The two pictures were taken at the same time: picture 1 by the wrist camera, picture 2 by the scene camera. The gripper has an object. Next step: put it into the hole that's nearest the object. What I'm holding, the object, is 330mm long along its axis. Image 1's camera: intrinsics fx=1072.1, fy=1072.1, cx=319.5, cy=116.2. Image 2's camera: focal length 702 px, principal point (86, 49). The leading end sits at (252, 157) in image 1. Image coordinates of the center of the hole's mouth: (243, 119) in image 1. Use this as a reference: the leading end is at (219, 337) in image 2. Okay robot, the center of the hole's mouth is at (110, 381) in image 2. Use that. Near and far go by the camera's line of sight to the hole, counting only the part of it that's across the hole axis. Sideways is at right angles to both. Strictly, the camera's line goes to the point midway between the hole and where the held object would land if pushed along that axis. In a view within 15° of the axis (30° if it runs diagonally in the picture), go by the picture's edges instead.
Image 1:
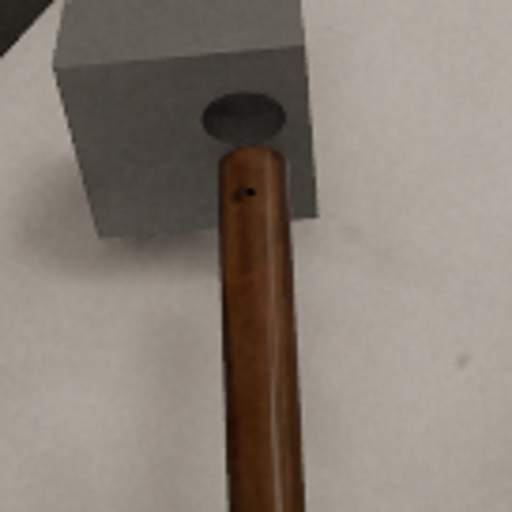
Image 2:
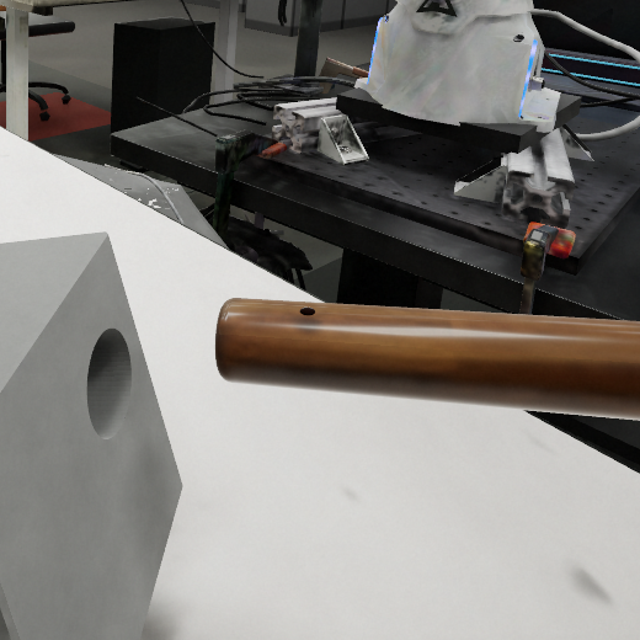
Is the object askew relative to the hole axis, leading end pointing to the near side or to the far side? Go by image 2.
Near side
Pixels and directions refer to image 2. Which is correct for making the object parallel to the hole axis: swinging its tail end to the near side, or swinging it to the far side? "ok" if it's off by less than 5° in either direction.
ok
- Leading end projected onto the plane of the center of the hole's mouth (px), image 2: (104, 342)
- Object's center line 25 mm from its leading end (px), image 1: (255, 244)
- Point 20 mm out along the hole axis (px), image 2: (213, 379)
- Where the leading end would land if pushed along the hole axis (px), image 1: (249, 98)
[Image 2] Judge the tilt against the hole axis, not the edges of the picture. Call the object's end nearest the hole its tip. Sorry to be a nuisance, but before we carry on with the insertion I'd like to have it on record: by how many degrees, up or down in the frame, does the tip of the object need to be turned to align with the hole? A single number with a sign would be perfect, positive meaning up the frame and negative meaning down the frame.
-6°
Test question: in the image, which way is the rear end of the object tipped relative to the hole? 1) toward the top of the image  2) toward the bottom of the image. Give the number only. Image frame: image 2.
2
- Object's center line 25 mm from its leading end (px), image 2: (371, 349)
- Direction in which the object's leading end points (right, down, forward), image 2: [-0.92, 0.08, 0.38]
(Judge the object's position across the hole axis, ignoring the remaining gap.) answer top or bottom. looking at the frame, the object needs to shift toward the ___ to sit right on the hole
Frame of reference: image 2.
bottom
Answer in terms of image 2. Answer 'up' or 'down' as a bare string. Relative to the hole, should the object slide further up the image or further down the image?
down
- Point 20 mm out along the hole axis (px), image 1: (245, 172)
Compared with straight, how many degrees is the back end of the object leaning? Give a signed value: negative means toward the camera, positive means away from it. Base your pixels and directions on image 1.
+7°
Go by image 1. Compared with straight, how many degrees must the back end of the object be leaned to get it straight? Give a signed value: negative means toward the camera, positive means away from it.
-7°
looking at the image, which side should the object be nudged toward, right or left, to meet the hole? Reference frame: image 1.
left
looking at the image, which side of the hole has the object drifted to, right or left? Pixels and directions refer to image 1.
right
